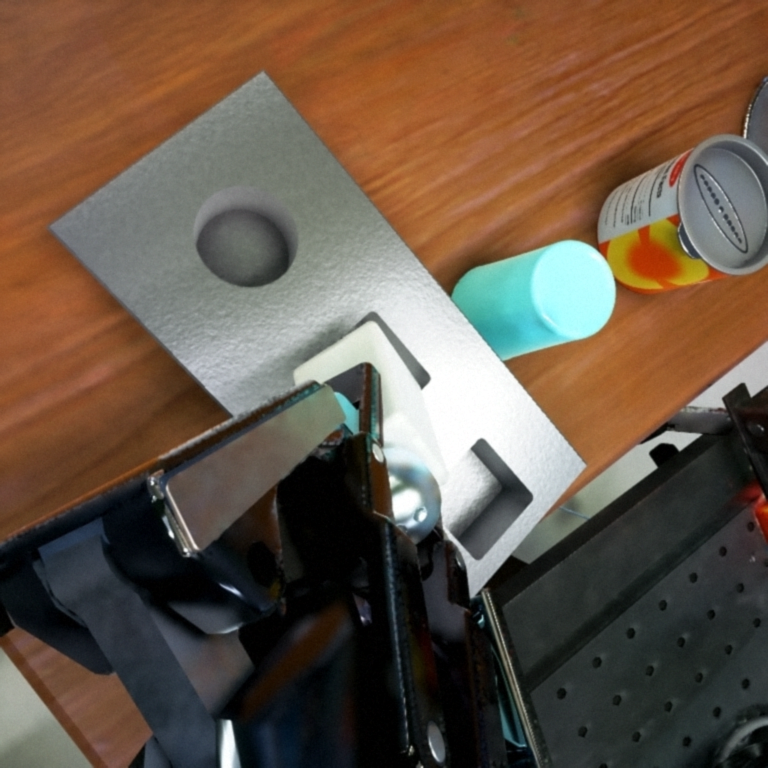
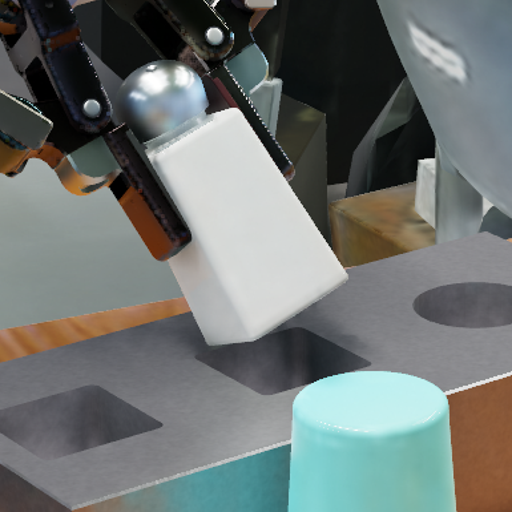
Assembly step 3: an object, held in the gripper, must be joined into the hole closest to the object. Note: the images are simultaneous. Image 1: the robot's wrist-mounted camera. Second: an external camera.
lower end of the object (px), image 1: [358, 380]
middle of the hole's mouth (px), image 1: [370, 375]
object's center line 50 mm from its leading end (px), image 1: [379, 460]
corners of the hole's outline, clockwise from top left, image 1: [303, 372], [373, 308], [433, 378], [368, 443]
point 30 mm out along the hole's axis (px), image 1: [395, 373]
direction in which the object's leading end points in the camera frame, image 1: [-0.17, -0.46, 0.87]
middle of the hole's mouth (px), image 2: [282, 360]
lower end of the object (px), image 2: [279, 313]
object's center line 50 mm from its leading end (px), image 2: [192, 158]
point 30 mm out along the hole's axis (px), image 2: [279, 259]
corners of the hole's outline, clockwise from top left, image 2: [190, 356], [299, 325], [375, 364], [265, 396]
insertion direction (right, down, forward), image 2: [0.01, 0.93, 0.36]
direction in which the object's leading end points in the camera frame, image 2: [0.48, 0.86, 0.18]
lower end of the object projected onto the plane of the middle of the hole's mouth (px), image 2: [280, 349]
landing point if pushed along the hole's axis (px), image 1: [350, 380]
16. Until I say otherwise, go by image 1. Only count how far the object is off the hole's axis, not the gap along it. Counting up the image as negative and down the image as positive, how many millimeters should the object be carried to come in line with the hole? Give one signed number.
-2 mm
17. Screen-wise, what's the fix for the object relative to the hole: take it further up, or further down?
Take it further up on the screen.
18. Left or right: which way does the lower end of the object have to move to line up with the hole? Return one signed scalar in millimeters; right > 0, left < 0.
8
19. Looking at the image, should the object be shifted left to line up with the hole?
No
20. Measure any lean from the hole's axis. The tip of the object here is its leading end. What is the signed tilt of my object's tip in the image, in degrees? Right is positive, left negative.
6°
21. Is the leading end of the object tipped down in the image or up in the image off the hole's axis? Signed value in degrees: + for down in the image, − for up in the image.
-28
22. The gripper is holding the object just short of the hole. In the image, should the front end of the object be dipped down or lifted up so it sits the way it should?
down
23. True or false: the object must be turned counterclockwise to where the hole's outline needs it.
True
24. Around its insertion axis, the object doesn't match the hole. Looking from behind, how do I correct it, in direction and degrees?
Counter-clockwise by 4°
